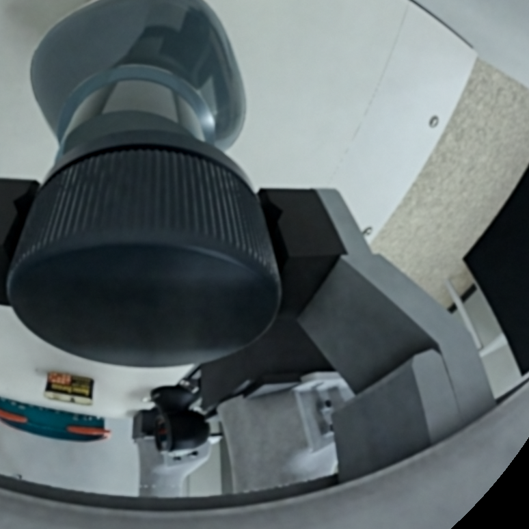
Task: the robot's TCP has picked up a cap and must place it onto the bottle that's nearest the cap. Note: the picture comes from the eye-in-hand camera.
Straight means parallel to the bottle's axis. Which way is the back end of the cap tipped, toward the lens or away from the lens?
Away from the lens
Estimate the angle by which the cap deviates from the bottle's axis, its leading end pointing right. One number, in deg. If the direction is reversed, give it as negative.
0
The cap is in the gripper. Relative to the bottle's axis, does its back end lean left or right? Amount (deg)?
0°
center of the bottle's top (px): (131, 184)
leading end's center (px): (146, 228)
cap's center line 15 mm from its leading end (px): (143, 304)
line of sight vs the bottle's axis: 37°
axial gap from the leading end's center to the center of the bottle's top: 1.2 cm
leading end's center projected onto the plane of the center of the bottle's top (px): (148, 184)
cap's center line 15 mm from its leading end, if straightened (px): (143, 302)
